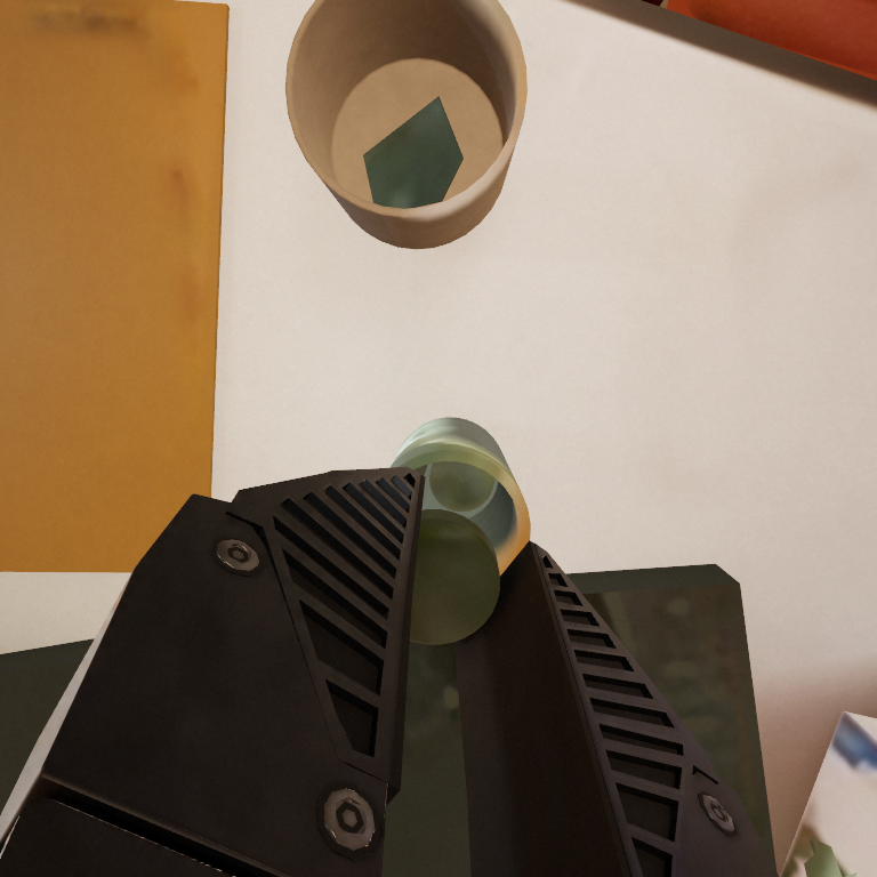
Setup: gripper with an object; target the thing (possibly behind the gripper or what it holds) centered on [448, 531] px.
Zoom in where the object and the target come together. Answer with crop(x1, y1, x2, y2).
crop(310, 390, 630, 710)
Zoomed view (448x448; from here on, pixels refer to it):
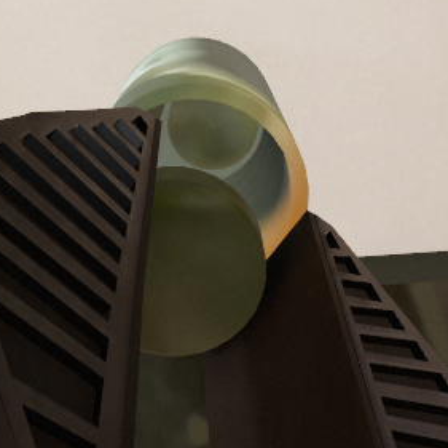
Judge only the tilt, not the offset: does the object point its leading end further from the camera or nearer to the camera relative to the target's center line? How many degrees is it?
1.6° nearer
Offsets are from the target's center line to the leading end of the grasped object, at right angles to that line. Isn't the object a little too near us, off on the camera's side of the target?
No
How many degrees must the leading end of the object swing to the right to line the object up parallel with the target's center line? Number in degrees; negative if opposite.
-0.3
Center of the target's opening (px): (194, 197)
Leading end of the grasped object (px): (174, 251)
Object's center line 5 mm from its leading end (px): (172, 265)
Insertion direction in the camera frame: [0.03, -0.15, 0.99]
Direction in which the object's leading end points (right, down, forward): [0.03, -0.18, 0.98]
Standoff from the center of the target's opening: 16.0 mm
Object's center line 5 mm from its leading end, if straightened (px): (172, 264)
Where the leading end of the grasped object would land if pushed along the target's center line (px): (177, 214)
